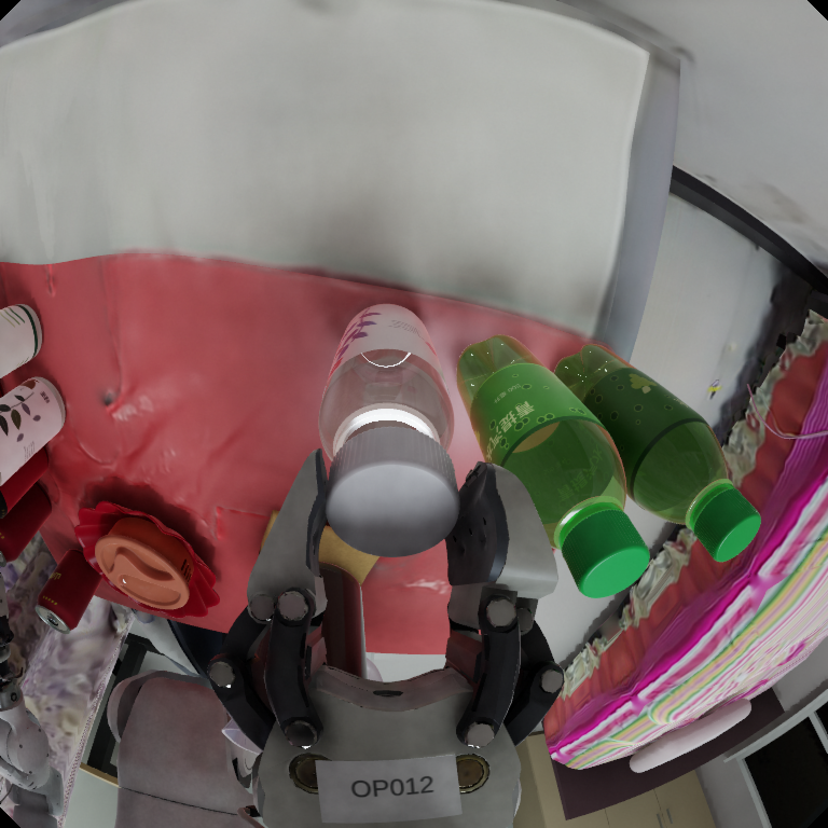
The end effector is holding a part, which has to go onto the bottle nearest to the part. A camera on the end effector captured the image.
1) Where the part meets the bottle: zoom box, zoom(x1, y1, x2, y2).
zoom(250, 310, 510, 570)
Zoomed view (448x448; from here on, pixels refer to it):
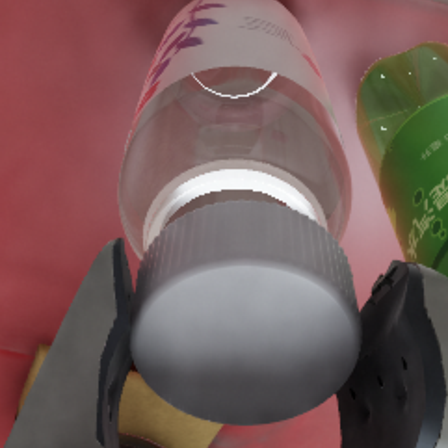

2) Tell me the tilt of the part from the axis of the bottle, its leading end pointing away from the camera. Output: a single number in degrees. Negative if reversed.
-1

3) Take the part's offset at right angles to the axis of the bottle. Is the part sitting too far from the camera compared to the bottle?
No

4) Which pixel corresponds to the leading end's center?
(244, 291)

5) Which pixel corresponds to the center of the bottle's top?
(235, 258)

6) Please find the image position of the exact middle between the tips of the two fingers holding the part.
(249, 238)

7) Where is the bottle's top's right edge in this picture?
(327, 256)

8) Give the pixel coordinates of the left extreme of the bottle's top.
(144, 259)

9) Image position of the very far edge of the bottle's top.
(237, 329)

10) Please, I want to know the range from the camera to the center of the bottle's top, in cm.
15.5 cm

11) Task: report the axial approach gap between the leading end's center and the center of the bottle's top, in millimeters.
21.7

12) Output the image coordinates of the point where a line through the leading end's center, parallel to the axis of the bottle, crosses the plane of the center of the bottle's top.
(243, 232)

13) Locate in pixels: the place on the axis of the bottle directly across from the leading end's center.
(236, 319)

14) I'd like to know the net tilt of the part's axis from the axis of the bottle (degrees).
2
